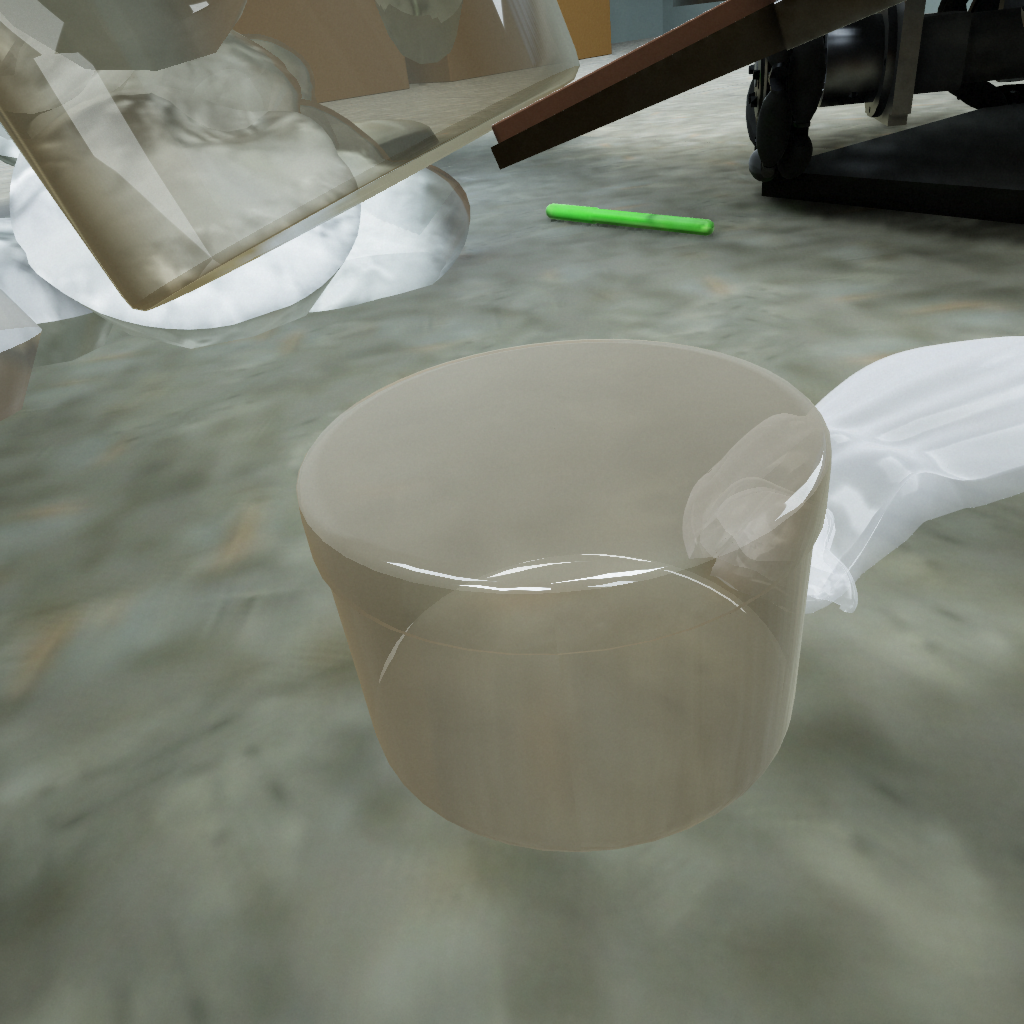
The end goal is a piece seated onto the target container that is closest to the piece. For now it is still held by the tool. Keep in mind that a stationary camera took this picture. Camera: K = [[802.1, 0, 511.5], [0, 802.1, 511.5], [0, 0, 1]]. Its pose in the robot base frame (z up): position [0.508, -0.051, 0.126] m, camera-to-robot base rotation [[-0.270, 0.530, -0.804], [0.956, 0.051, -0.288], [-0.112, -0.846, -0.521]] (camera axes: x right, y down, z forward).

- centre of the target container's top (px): (554, 428)
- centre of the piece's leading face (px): (360, 197)
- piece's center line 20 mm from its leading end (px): (301, 88)
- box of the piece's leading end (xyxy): [137, 75, 583, 316]
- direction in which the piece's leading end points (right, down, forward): [0.44, 0.82, 0.38]
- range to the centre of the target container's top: 14.7 cm
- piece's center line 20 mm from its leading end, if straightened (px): (335, 75)
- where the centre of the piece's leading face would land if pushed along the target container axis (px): (399, 393)
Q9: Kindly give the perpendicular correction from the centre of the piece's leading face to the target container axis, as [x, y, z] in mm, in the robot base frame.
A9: [14.7, 36.9, 0.0]
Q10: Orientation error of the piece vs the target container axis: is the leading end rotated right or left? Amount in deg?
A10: 19 degrees right
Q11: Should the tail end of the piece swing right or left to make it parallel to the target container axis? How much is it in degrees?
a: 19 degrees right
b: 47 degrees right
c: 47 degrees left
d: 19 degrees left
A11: a
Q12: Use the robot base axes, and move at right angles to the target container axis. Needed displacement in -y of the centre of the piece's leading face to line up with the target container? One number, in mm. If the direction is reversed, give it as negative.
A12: -37
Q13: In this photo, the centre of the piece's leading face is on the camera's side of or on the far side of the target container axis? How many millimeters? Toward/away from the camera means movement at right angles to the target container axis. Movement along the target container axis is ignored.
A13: 27 mm to the far side
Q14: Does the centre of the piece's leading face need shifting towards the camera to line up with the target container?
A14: yes
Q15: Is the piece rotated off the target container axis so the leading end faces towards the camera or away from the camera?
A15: towards
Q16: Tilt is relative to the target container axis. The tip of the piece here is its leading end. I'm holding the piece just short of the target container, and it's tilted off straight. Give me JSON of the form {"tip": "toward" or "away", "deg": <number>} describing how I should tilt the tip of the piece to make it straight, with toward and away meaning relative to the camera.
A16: {"tip": "away", "deg": 9}
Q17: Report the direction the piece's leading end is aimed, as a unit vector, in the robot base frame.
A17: [0.01, 0.35, -0.94]
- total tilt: 21 degrees
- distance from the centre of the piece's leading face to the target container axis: 40 mm
